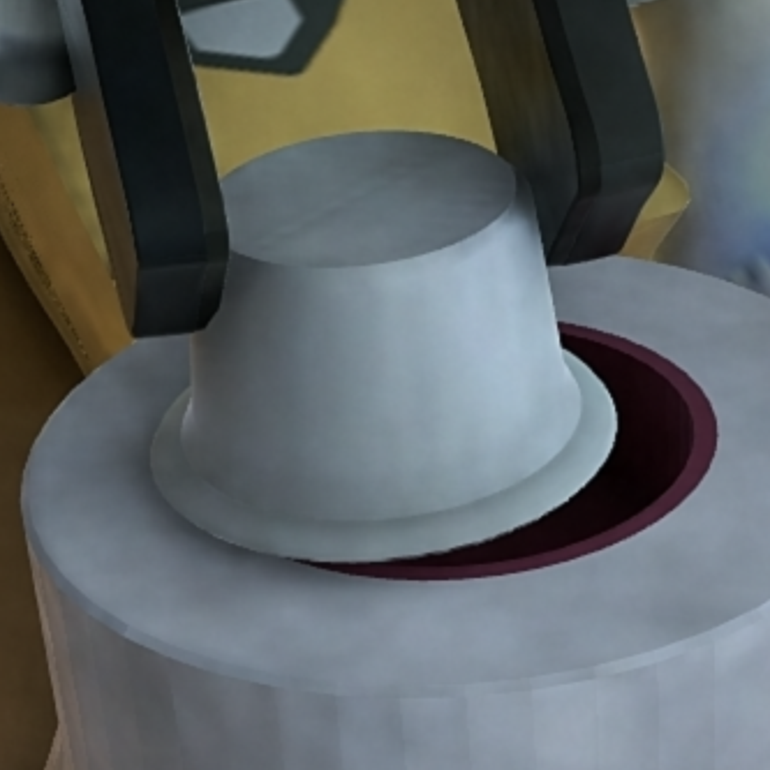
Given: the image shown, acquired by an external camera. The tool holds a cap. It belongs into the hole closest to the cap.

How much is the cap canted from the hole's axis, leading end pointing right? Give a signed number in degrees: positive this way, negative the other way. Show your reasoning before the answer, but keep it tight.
Leading end at [382, 438]
20 mm back along its center line: [359, 222]
If it were straight, that would be at [363, 221]
The difference has a component of 3.6 px left
At about 12.57 px/mm, that's 3.6 / 12.57 = 0.3 mm
Its back end leans asin(0.3 / 20) = 1° that way, so its leading end points right
=> 1
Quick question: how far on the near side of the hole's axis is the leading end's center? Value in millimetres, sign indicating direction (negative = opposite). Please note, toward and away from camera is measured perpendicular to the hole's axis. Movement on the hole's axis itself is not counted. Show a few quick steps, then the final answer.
Leading end at [382, 438], hole at [452, 437]
Gap along the axis ≈ 0.8 mm
Pushed straight in, it lands at [383, 446]
Its miss has a component of 3.4 px to the near side
Scale that way ≈ 5.95 px/mm
Offset = 3.4 / 5.95 = 0.6 mm
=> 0.6
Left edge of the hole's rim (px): [214, 456]
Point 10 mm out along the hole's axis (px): [444, 331]
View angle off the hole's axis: 60 deg
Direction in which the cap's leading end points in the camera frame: [0.11, 0.84, 0.53]
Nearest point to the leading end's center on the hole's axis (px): [451, 429]
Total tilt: 1 deg
